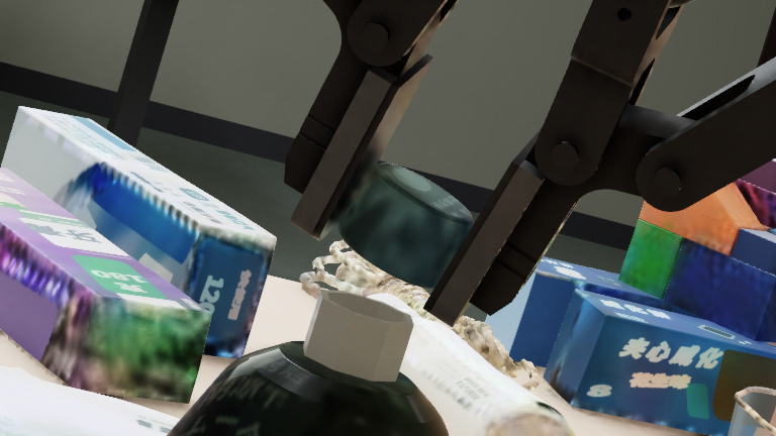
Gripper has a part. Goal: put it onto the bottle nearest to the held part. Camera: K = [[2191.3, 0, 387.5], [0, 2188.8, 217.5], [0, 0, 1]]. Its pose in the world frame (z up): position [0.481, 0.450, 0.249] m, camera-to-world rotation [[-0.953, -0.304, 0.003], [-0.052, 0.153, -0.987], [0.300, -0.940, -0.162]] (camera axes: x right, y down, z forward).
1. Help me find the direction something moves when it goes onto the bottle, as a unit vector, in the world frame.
[0.00, 0.00, -1.00]
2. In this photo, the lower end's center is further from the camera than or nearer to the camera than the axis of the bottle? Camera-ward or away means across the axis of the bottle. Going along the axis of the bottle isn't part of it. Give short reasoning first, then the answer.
Lower end at [387, 257], bottle at [367, 307]
Gap along the axis ≈ 9.3 mm
Pushed straight on, it lands at [373, 301]
Its miss has a component of 6.7 px further from the camera
Scale that way ≈ 1.03 px/mm
Offset = 6.7 / 1.03 = 6.5 mm
=> further
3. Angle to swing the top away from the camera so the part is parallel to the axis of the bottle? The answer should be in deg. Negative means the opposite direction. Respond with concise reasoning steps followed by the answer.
If it were straight, the part would be seen about 80° from end-on
It's seen about 76° from end-on
Its top leans 80 - 76 = 4° nearer to the camera, so its lower end points further from the camera
=> 4
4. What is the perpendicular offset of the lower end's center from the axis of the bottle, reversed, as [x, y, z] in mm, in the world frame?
[0.8, 6.5, 0.0]
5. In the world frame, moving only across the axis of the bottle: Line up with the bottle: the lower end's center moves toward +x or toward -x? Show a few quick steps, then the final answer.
Move to the right ≈ -0.8 mm, along [-1.00, 0.00, 0.00]
Move further from the camera ≈ -6.5 mm, along [0.00, -1.00, 0.00]
x: -0.8 × -1.0 + -6.5 × 0.0 = 0.8 mm
=> +x
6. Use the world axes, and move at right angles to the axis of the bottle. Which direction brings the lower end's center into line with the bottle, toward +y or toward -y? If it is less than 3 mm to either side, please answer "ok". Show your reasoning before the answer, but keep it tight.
Move to the right ≈ -0.8 mm, along [-1.00, 0.00, 0.00]
Move further from the camera ≈ -6.5 mm, along [0.00, -1.00, 0.00]
y: -0.8 × 0.0 + -6.5 × -1.0 = 6.5 mm
=> +y
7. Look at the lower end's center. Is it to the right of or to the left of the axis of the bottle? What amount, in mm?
0.8 mm right
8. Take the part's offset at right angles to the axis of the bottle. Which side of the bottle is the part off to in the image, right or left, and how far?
Right, 0.8 mm
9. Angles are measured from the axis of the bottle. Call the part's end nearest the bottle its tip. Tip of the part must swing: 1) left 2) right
2
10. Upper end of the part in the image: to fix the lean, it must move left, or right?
left
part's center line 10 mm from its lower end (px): [412, 214]
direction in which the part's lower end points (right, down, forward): [-0.49, 0.84, 0.22]
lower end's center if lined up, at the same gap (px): [381, 262]
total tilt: 13°
